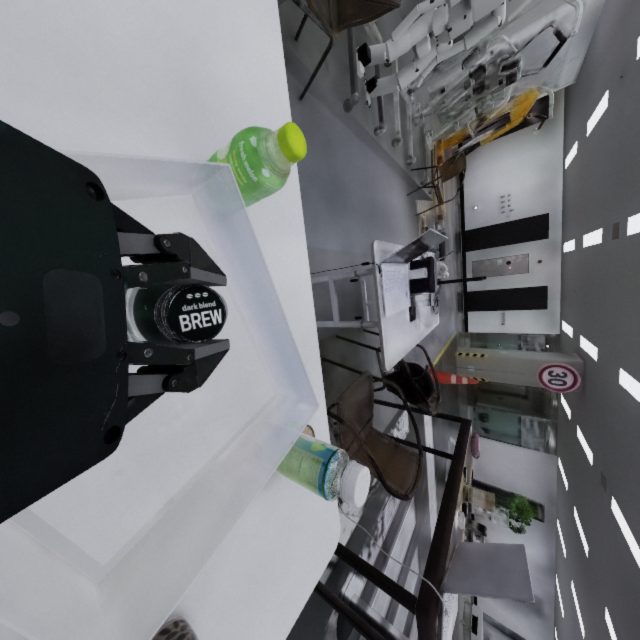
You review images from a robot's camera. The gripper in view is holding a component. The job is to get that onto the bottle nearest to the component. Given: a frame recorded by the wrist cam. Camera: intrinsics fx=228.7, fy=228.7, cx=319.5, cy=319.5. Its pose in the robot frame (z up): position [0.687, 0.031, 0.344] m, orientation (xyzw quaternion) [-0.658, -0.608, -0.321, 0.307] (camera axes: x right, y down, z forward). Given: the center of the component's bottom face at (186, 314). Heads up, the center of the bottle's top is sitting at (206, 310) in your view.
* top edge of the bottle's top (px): (203, 287)
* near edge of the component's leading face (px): (153, 316)
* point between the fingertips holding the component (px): (210, 313)
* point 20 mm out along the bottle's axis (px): (221, 309)
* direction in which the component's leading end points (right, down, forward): [-0.81, 0.00, 0.59]
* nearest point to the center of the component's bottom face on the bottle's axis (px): (208, 310)
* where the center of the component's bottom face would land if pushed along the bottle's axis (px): (184, 314)
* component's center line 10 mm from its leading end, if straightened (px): (193, 313)
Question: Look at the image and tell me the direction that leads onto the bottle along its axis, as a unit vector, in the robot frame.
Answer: [0.00, 0.00, -1.00]
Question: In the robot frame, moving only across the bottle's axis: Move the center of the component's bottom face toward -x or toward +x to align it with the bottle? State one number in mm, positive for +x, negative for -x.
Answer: -1.7
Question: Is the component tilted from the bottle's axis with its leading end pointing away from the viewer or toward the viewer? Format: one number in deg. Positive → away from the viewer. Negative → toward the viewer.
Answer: -1
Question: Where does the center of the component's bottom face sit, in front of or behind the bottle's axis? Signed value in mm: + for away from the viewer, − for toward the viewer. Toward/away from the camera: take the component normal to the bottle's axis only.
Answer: -15.0
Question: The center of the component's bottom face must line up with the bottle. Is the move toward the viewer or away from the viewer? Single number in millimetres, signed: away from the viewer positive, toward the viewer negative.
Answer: 15.0
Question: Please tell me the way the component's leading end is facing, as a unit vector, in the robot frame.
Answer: [-0.01, -0.02, -1.00]
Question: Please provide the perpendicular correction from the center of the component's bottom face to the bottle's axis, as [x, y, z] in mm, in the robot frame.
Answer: [-1.7, 14.9, 0.0]
